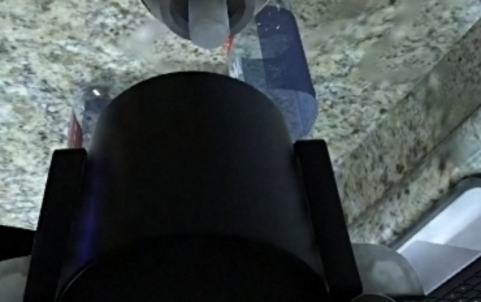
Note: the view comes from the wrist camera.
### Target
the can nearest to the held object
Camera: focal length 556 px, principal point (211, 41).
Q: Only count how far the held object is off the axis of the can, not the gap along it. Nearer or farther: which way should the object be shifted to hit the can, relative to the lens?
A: Nearer
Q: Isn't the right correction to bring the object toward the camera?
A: Yes
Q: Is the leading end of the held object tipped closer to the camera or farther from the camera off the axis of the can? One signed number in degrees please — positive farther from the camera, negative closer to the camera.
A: 11
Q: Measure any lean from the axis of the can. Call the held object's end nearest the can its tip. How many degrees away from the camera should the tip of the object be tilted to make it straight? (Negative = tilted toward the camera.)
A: -11°
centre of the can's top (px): (209, 36)
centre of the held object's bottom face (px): (191, 154)
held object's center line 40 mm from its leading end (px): (193, 293)
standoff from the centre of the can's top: 36 mm
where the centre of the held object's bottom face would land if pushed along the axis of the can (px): (188, 57)
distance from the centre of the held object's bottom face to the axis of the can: 10 mm
